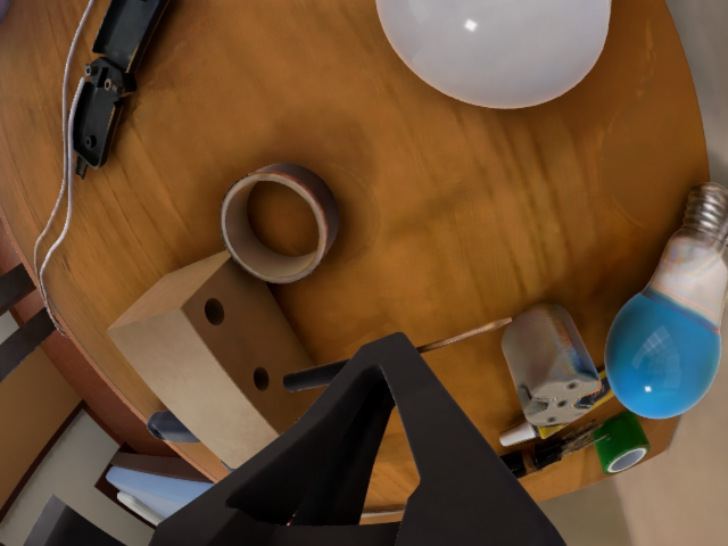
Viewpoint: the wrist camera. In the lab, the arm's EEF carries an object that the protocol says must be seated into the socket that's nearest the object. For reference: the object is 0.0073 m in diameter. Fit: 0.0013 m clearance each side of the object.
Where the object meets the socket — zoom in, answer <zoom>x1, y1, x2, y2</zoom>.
<zoom>230, 290, 380, 440</zoom>
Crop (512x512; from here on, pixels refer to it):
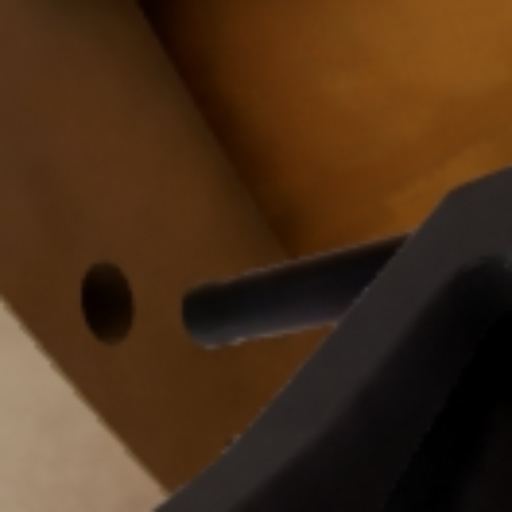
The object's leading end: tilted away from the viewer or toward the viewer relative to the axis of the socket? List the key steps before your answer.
If it were straight, the object would be seen about 57° from end-on
It's seen about 45° from end-on
Its back end leans 57 - 45 = 12° toward the viewer, so its leading end points away from the viewer
=> Away
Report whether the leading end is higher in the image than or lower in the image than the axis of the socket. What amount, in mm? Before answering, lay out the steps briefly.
Leading end at (201, 316), socket at (108, 303)
Gap along the axis ≈ 14.1 mm
Pushed straight in, it lands at (100, 325)
Its miss has a component of 22.0 px toward the bottom of the picture
Scale that way ≈ 8.62 px/mm
Offset = 22.0 / 8.62 = 2.6 mm
=> 2.6 mm lower
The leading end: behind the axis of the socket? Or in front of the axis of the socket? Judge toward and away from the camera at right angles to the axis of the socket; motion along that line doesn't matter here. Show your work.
Leading end at (201, 316), socket at (108, 303)
Gap along the axis ≈ 14.1 mm
Pushed straight in, it lands at (100, 325)
Its miss has a component of 10.3 px toward the viewer
Scale that way ≈ 5.32 px/mm
Offset = 10.3 / 5.32 = 1.9 mm
=> In front
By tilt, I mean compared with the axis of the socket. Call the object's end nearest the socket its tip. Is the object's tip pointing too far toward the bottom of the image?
Yes
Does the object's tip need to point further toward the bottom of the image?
No
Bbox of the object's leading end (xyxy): [176, 283, 226, 349]
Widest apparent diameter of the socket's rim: 85 px
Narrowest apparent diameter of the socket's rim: 52 px
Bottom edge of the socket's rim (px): (113, 345)
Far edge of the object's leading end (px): (225, 312)
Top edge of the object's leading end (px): (195, 282)
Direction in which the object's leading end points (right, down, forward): [-0.82, 0.35, 0.44]
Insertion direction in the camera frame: [-0.93, 0.24, 0.29]
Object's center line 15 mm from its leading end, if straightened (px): (324, 301)
